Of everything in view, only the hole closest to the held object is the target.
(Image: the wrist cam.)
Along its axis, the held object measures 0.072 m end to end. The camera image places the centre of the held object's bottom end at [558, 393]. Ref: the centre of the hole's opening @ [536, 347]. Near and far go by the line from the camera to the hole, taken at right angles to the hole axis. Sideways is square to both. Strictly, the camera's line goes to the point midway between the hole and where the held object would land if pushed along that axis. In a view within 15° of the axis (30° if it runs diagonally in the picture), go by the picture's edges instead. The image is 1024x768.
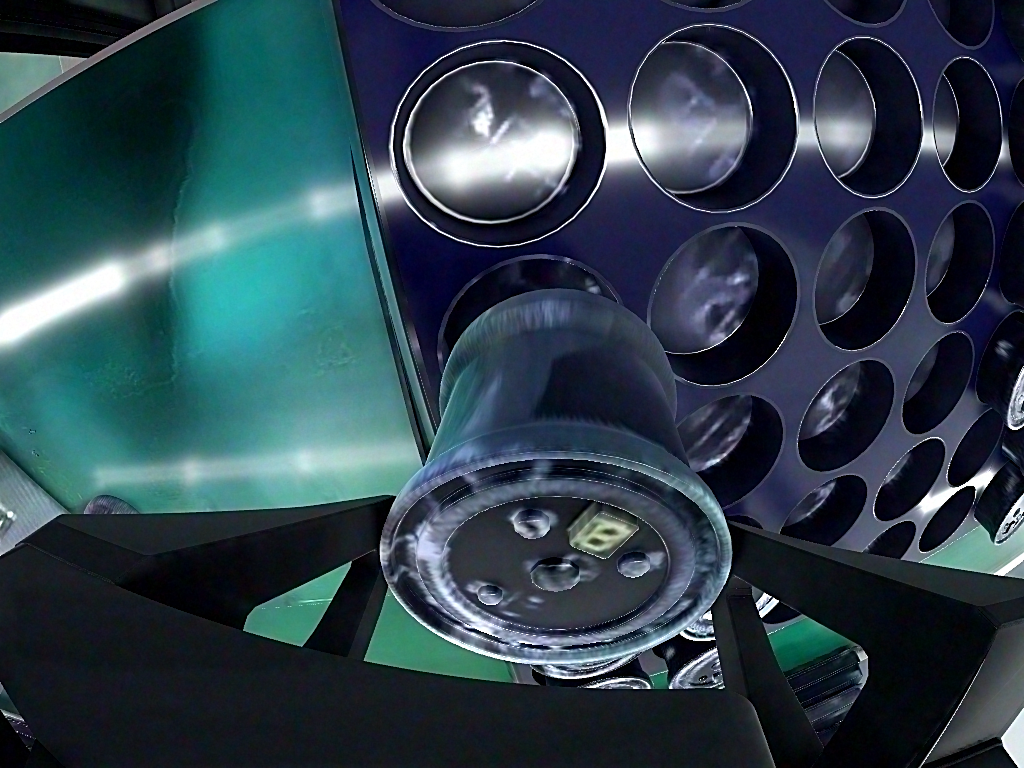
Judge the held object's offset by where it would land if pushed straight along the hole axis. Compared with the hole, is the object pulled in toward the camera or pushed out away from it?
Pulled in
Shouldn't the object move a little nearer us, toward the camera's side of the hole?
No
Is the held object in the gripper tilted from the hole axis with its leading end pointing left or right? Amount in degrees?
Right, 12 degrees
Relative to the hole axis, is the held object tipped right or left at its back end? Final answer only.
Left
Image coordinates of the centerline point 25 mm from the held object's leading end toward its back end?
[557, 443]
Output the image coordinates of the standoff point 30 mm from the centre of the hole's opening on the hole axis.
[550, 382]
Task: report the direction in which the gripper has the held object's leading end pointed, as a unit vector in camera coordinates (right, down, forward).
[0.08, -0.52, 0.85]
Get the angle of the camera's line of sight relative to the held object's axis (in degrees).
33 degrees
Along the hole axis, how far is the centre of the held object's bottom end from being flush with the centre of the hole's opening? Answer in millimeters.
44.9 mm
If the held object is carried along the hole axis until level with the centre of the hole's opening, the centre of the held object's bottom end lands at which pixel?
[535, 338]
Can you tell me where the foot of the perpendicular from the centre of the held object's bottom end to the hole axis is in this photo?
[558, 403]
